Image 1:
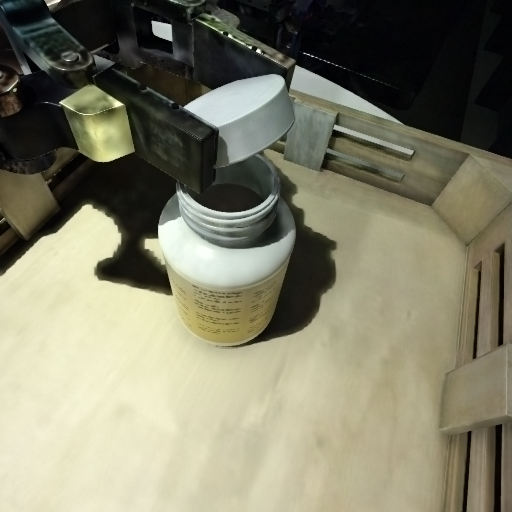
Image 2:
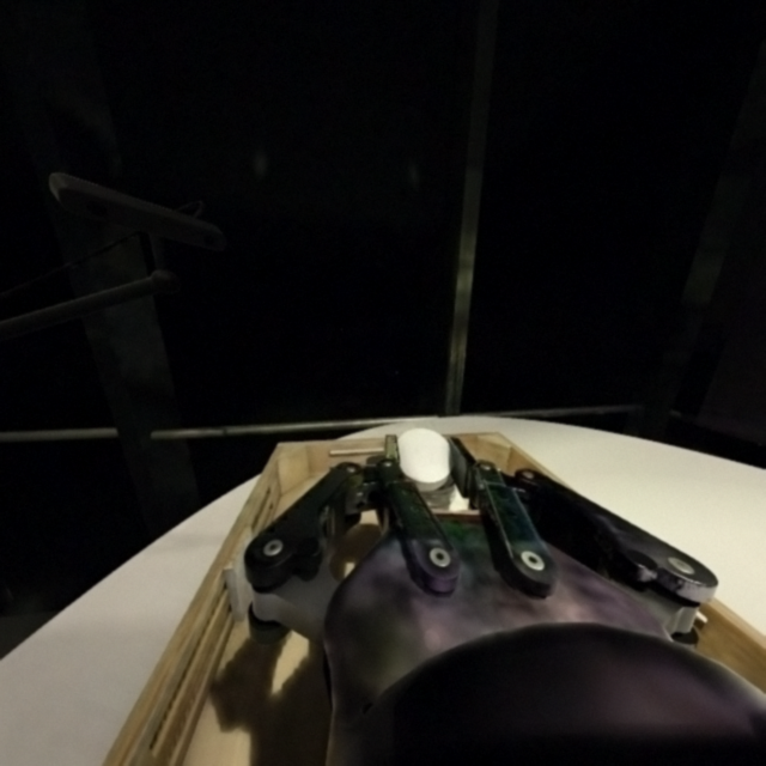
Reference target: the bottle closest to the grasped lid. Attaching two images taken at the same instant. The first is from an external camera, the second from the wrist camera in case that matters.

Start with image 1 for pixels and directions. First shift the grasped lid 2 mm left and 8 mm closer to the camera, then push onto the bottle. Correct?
No. Tilt the grasped lid's top 23 degrees right and 15 degrees closer to the camera, pivoting on its lower end. Then make that move, and guide it straight on.
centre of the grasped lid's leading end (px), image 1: [237, 136]
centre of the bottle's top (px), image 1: [230, 178]
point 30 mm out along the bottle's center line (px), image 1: [232, 97]
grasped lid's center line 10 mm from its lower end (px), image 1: [225, 106]
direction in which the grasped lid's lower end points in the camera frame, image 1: [0.33, 0.71, 0.63]
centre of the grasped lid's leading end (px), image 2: [421, 461]
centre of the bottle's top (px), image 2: [430, 472]
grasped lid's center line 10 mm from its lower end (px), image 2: [423, 454]
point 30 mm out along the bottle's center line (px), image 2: [434, 435]
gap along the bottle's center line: 11 mm
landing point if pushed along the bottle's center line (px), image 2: [420, 475]
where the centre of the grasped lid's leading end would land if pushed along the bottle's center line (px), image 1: [236, 162]
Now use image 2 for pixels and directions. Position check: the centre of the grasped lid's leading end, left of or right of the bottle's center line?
left
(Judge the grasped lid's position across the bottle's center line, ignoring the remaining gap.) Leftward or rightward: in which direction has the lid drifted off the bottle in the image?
Leftward
